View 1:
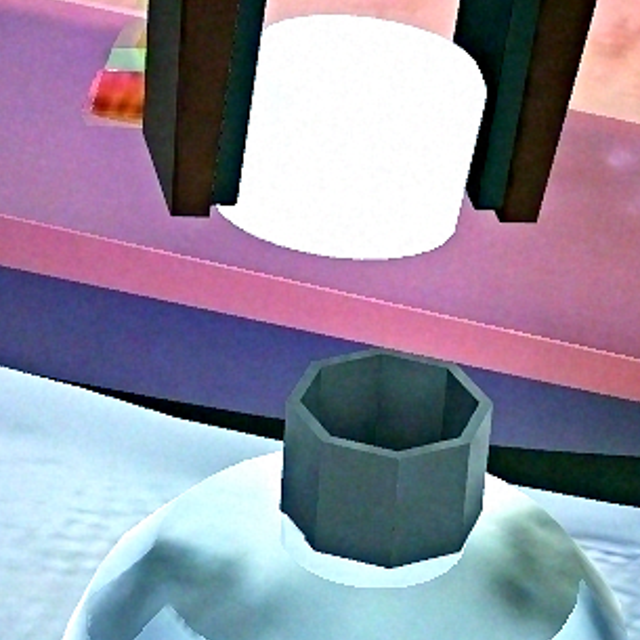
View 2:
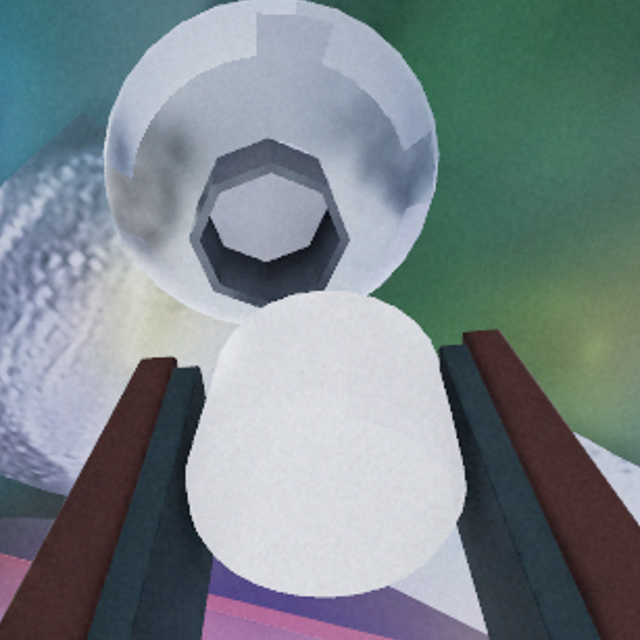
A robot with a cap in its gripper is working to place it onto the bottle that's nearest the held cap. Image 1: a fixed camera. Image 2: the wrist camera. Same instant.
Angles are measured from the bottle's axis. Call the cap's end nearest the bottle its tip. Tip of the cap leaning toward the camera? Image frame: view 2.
Yes
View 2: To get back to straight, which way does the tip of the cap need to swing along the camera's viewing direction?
Away from the camera
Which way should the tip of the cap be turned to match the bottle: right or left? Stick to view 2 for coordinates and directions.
Left
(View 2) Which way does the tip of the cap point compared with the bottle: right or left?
Right
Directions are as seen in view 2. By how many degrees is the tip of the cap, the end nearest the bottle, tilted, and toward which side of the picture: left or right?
5.3° to the right
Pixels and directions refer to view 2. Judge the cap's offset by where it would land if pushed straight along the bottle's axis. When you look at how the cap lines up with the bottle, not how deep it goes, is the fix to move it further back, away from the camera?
No
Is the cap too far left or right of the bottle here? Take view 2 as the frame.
right
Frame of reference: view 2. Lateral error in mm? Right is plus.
4.5 mm
